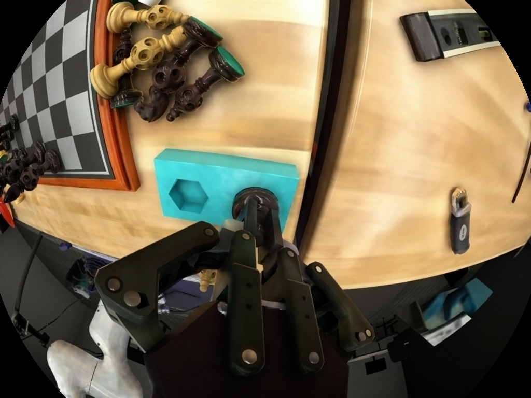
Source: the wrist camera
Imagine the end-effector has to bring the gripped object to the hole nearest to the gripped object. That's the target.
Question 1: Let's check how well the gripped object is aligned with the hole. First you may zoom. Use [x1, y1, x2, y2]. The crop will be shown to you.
[200, 140, 300, 240]
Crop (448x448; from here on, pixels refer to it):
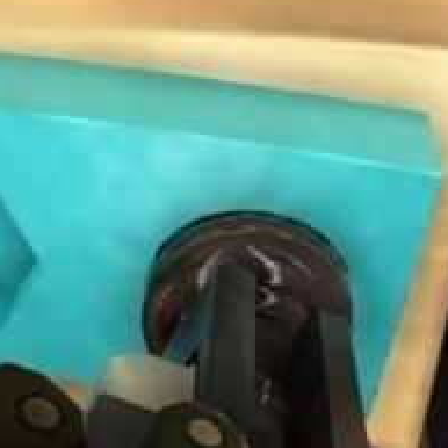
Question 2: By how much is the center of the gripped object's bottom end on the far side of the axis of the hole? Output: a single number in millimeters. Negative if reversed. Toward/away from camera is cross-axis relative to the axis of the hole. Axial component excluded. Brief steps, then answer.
Leading end at [248, 300], hole at [248, 299]
Gap along the axis ≈ 6.8 mm
Pushed straight in, it lands at [250, 277]
Its miss has a component of 22.0 px closer to the camera
Scale that way ≈ 4.29 px/mm
Offset = 22.0 / 4.29 = 5.1 mm
So: -5.1
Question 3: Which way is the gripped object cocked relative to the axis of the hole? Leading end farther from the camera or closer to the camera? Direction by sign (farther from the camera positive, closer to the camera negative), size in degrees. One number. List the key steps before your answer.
If it were straight, the gripped object would be seen about 38° from end-on
It's seen about 35° from end-on
Its tail end leans 38 - 35 = 3° closer to the camera, so its leading end points farther from the camera
So: 3
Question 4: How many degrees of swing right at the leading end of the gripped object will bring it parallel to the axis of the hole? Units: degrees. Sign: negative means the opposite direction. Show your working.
Leading end at [248, 300]
10 mm back along its center line: [247, 334]
If it were straight, that would be at [245, 337]
The difference has a component of 2.3 px right
At about 5.95 px/mm, that's 2.3 / 5.95 = 0.4 mm
Its tail end leans asin(0.4 / 10) = 2° that way, so its leading end points left
So: 2
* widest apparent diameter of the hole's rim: 209 px
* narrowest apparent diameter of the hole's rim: 167 px
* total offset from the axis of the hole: 5.1 mm
